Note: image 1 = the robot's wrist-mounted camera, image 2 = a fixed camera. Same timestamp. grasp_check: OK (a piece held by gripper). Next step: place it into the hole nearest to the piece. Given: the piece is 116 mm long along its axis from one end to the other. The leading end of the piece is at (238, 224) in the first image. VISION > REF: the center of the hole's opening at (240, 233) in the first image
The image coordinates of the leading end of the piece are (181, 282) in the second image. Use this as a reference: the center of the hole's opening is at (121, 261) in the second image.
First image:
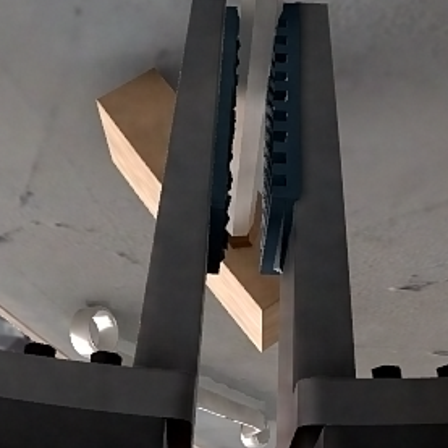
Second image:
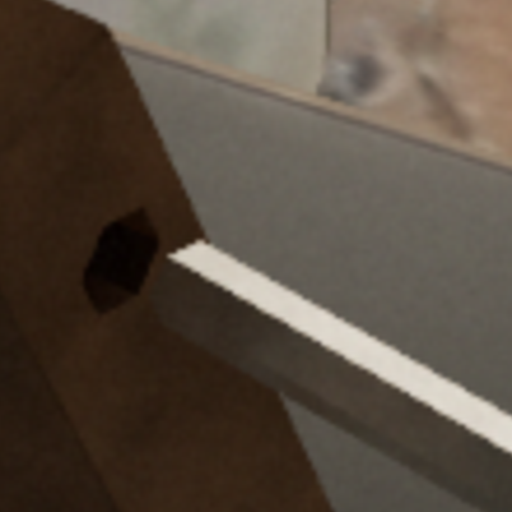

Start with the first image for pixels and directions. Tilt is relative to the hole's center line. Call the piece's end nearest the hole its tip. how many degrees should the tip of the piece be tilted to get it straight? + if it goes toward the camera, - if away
-3°
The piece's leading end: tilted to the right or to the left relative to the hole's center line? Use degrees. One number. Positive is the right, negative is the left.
-4
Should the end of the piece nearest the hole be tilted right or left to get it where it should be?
right
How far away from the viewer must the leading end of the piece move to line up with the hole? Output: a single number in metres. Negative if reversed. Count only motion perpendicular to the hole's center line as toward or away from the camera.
0.0003
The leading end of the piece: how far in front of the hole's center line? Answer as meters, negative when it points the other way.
0.0003
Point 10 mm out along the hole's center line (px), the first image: (240, 215)
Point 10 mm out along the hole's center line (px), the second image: (219, 307)
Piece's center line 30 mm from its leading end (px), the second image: (471, 451)
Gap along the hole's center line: 0.0057 m
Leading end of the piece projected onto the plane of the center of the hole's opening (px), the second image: (125, 256)
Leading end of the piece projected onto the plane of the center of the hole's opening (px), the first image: (238, 234)
